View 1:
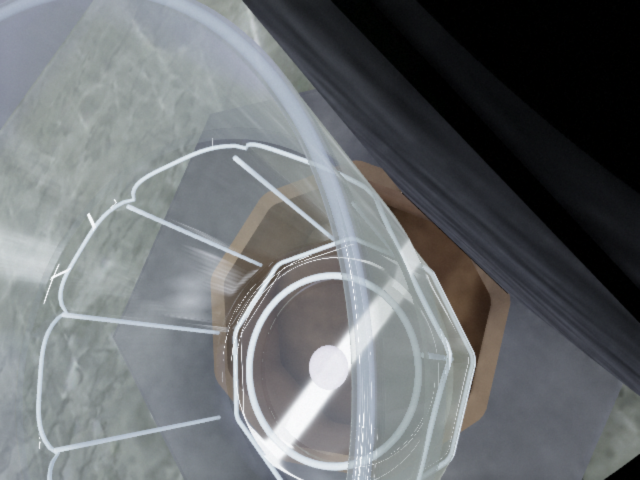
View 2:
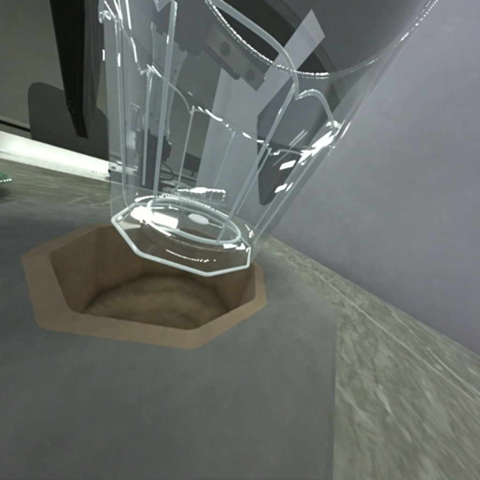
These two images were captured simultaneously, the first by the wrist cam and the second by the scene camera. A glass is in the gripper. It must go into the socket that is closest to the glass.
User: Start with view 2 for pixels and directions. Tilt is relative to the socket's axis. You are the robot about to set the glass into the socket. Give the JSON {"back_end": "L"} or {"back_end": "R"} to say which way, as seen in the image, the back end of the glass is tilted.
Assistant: {"back_end": "R"}
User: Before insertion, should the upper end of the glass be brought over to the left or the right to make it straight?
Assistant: left
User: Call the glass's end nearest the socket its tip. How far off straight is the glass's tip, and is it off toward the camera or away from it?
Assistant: 5°, away from the camera
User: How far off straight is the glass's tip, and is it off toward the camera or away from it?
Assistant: 5°, away from the camera
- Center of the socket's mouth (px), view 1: x=344, y=313
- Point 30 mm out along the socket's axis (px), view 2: x=195, y=184
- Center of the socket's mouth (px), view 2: x=180, y=254
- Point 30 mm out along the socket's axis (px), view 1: x=302, y=310
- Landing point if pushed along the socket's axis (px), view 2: x=191, y=244
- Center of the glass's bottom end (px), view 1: x=341, y=367
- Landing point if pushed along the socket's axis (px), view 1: x=349, y=365
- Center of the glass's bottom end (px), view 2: x=194, y=233
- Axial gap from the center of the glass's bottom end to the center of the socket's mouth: 0.6 cm
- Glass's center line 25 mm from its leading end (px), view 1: x=292, y=368
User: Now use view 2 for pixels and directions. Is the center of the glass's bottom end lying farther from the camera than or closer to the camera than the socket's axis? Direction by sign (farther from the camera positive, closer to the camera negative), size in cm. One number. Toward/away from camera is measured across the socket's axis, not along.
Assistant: 1.2
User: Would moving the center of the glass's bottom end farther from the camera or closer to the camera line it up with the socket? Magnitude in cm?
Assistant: 1.2 cm closer
